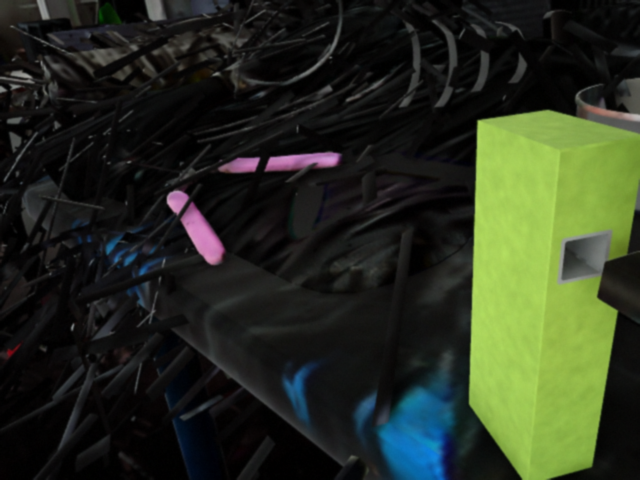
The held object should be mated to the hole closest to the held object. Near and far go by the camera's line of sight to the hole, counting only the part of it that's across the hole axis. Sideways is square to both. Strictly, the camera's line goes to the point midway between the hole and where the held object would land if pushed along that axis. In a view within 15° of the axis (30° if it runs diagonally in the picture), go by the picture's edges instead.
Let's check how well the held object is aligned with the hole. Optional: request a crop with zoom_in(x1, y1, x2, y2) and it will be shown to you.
zoom_in(480, 150, 640, 310)
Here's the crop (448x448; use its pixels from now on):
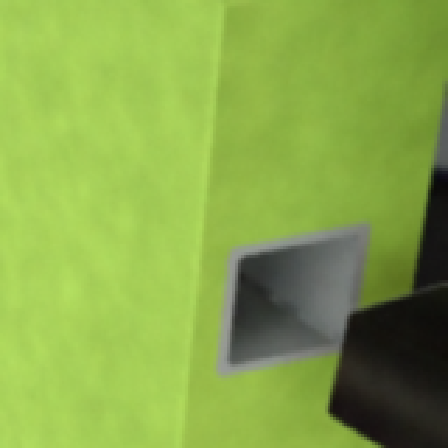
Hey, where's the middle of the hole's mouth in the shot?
x=292, y=300
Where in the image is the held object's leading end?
x=384, y=348
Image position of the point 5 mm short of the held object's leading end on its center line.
x=438, y=376
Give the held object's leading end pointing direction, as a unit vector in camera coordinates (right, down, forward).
[-0.38, -0.40, 0.83]
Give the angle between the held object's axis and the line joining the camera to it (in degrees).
59°
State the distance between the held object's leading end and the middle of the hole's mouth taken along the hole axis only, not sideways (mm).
13.9 mm
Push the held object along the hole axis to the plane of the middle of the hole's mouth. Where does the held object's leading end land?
x=272, y=280
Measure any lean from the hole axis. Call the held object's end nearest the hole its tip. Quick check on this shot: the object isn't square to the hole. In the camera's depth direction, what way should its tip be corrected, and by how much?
Away from the camera, 10°
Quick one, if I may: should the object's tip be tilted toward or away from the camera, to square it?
Away
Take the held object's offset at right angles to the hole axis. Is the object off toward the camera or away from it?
toward
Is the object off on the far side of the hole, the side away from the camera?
No
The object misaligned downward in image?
No
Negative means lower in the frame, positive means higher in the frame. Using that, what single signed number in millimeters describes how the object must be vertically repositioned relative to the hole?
-0.6 mm
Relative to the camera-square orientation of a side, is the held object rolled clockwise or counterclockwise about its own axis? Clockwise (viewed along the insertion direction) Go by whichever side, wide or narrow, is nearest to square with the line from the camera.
Counterclockwise
